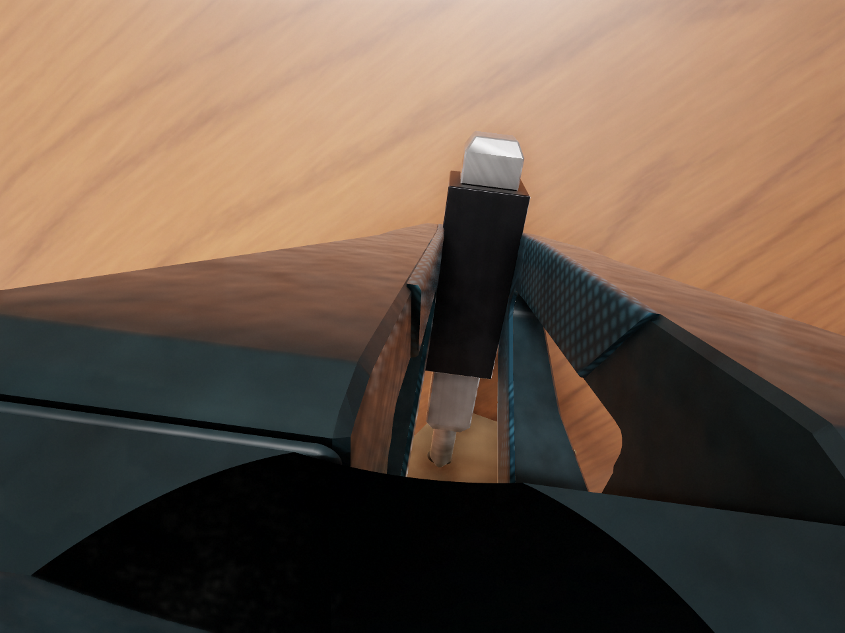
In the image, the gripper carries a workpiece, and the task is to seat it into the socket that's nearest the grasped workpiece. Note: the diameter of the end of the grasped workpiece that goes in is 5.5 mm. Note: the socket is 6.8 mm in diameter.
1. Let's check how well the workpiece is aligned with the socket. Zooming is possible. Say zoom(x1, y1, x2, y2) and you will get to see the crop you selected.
zoom(340, 360, 540, 560)
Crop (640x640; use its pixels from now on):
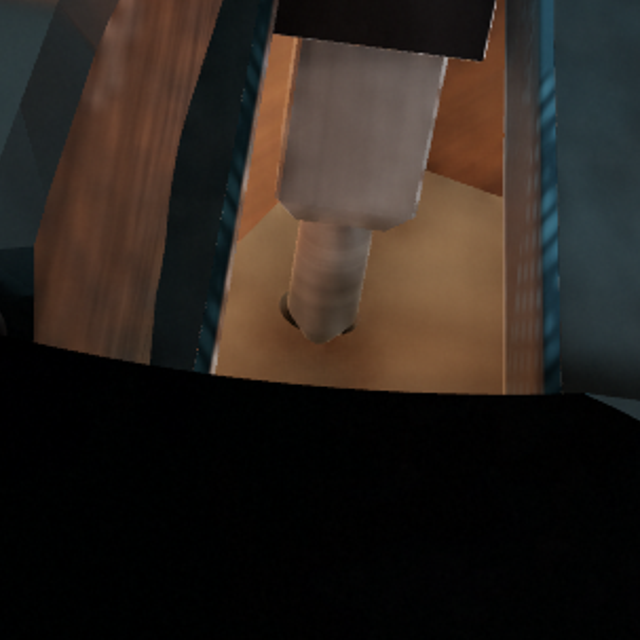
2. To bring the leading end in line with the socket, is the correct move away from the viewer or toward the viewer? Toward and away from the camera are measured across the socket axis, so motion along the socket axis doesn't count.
away
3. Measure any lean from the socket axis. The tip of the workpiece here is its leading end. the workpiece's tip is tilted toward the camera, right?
no
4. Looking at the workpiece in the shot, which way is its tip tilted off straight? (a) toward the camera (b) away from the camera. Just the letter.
b
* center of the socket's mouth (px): (320, 310)
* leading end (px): (317, 334)
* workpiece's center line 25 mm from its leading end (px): (362, 75)
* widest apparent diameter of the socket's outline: 83 px
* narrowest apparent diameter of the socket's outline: 48 px
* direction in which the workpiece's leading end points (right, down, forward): [-0.11, 0.88, 0.47]
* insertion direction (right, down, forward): [-0.14, 0.94, 0.31]
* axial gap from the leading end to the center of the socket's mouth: 2.1 mm
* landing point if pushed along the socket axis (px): (313, 357)
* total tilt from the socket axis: 9.7°
